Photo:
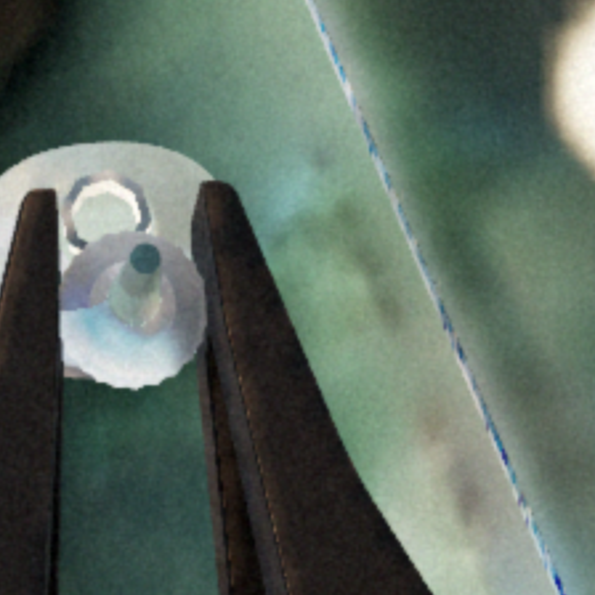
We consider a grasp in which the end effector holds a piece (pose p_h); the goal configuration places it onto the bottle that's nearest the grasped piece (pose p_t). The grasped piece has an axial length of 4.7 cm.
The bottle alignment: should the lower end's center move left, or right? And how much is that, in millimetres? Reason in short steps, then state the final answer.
Lower end at [129, 314], bottle at [105, 214]
Gap along the axis ≈ 18.8 mm
Pushed straight on, it lands at [125, 327]
Its miss has a component of 19.9 px right
Scale that way ≈ 7.53 px/mm
Offset = 19.9 / 7.53 = 2.6 mm
Answer: 2.6 mm left

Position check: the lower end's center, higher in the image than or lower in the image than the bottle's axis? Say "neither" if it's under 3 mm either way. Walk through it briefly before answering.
Lower end at [129, 314], bottle at [105, 214]
Gap along the axis ≈ 18.8 mm
Pushed straight on, it lands at [125, 327]
Its miss has a component of 112.6 px down in the image
Scale that way ≈ 7.62 px/mm
Offset = 112.6 / 7.62 = 14.8 mm
Answer: Lower

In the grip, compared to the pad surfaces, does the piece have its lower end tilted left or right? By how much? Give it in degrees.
1° right

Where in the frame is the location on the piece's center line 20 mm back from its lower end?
[134, 296]

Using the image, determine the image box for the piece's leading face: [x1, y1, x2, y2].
[57, 242, 201, 389]

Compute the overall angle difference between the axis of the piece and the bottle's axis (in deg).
0
